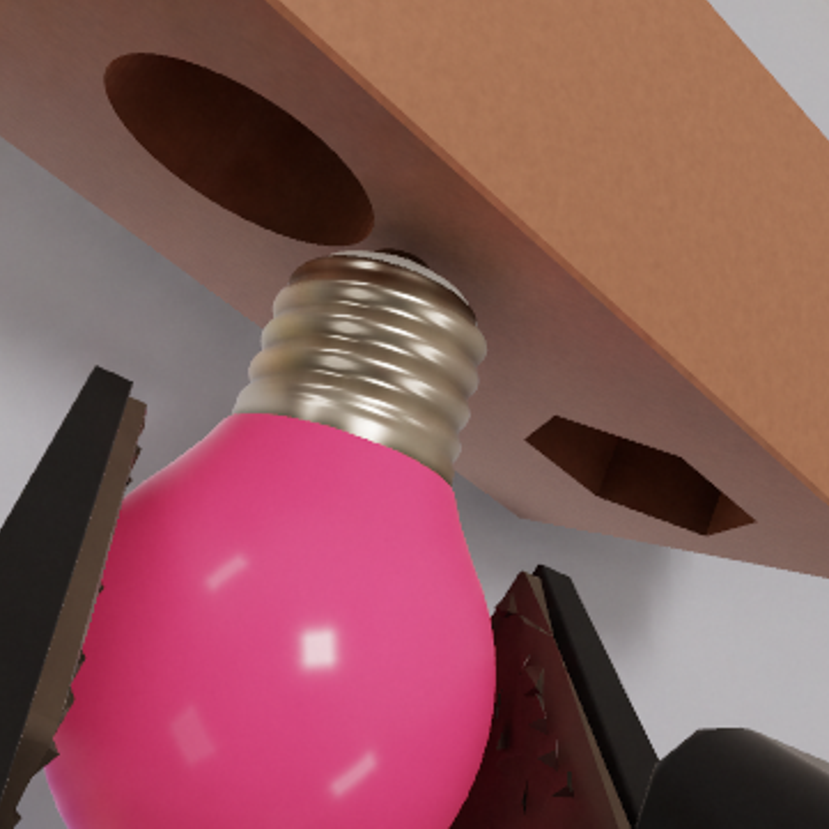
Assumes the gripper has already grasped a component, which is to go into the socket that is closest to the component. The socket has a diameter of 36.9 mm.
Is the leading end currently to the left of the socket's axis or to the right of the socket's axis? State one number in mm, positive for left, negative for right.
-23.1
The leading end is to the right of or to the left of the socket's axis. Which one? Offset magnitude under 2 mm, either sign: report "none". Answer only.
right
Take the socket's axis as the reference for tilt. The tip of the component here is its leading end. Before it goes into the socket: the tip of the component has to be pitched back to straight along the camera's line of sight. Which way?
Toward the lens
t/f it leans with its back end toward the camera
true
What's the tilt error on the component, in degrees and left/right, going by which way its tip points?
9.1° left
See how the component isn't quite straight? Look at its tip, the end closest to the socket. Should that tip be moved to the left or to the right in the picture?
Right
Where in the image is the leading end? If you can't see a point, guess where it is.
(402, 259)
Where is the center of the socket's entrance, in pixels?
(237, 157)
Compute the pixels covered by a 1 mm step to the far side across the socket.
3.2
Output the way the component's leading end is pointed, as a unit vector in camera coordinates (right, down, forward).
[0.27, -0.83, 0.49]
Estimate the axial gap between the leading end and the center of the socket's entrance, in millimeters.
2.0
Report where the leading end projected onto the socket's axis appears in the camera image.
(229, 170)
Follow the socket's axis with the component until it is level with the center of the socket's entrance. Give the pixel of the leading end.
(410, 245)
